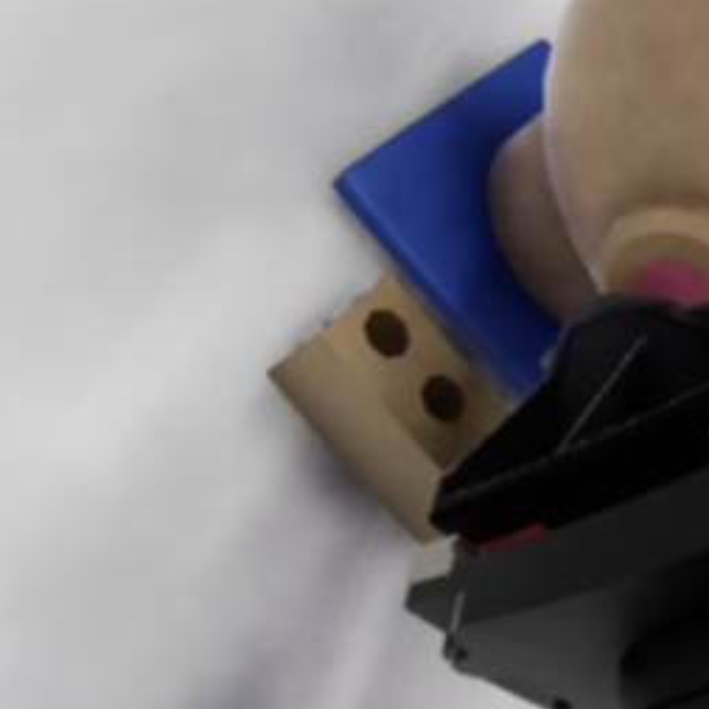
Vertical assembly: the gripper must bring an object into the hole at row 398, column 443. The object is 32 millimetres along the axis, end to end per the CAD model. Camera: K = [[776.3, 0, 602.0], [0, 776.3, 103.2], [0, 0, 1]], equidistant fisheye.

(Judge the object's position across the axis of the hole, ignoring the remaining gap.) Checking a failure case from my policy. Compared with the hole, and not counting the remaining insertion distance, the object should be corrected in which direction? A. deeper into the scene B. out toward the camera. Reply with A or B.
B
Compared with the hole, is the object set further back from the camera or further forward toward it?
Further back
